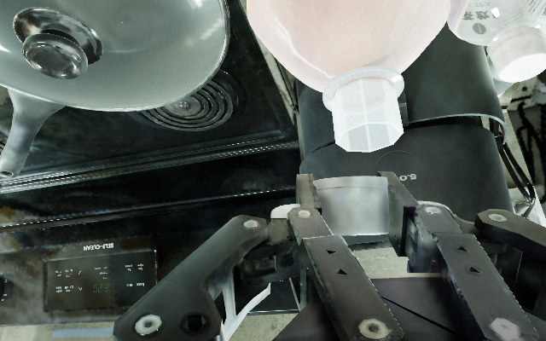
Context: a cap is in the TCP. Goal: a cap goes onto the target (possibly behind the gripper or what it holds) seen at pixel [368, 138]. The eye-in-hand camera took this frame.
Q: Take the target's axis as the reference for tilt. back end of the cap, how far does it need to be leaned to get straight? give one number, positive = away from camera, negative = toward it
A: -14°

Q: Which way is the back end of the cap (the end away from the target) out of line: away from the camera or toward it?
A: Away from the camera

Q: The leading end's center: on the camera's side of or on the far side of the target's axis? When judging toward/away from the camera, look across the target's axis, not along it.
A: Far side

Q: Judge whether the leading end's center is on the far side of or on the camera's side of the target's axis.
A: Far side
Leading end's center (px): [348, 180]
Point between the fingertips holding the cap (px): [343, 192]
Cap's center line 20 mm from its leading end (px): [352, 226]
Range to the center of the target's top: 15.1 cm
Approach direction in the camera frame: [-0.03, -0.91, 0.41]
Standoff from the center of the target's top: 11 mm
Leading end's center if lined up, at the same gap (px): [372, 163]
